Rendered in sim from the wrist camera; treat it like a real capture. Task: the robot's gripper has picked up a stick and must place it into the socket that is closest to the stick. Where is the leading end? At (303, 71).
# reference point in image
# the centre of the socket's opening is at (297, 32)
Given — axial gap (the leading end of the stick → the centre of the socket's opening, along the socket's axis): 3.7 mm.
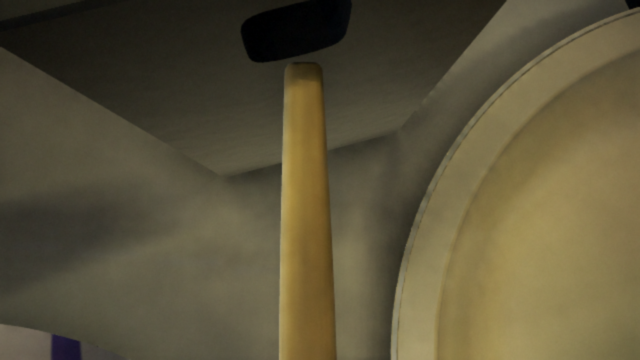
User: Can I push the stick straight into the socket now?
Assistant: No. Swing the stick's rear end 14° right, pivoting on its leading end. Then push it straight in.
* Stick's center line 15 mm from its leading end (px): (306, 242)
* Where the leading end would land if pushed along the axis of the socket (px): (292, 32)
